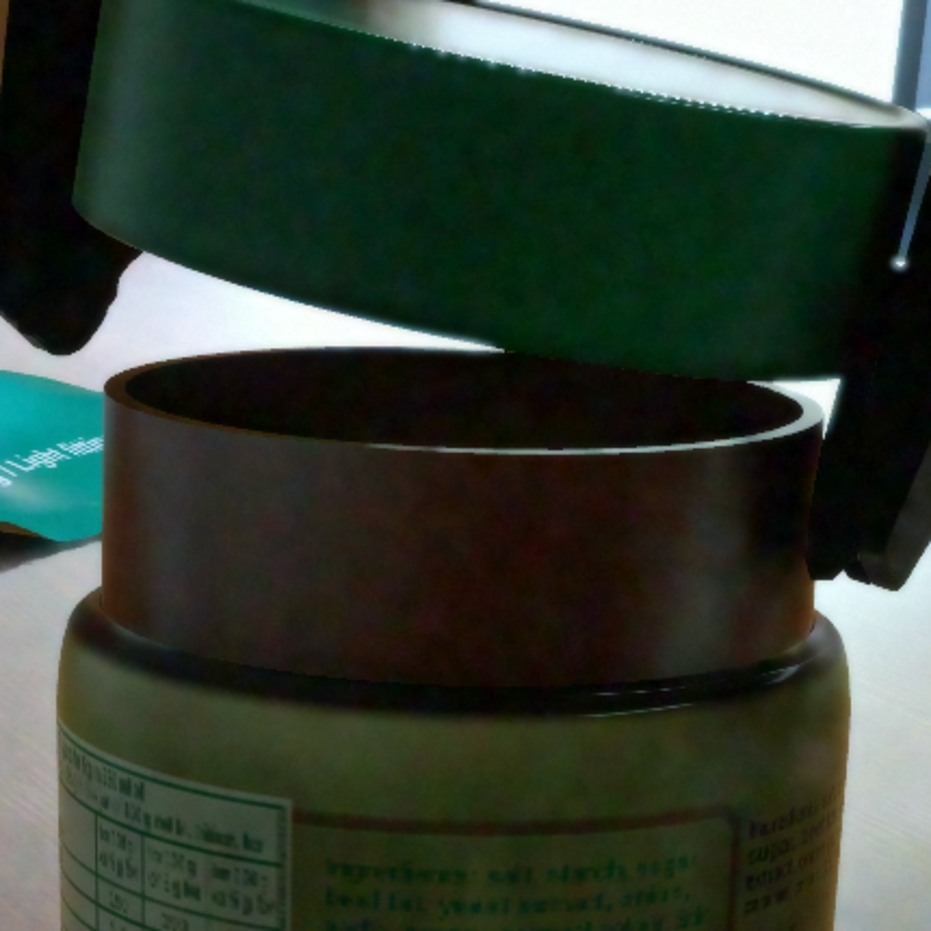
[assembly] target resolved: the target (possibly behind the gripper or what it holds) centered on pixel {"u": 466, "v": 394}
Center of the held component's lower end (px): [476, 276]
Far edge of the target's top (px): [468, 347]
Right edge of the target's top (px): [825, 406]
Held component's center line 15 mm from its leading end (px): [512, 95]
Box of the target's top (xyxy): [103, 345, 824, 453]
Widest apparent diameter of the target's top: 722 px
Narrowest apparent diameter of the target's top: 105 px
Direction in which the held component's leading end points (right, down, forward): [-0.21, 0.95, 0.24]
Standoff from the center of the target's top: 10 mm
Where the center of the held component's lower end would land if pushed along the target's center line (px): [472, 392]
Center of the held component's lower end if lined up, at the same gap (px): [470, 277]

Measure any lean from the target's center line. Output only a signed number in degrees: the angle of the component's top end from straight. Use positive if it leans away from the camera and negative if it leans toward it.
-2.4

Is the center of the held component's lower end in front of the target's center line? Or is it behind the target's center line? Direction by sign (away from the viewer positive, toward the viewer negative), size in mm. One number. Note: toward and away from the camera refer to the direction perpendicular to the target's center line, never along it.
1
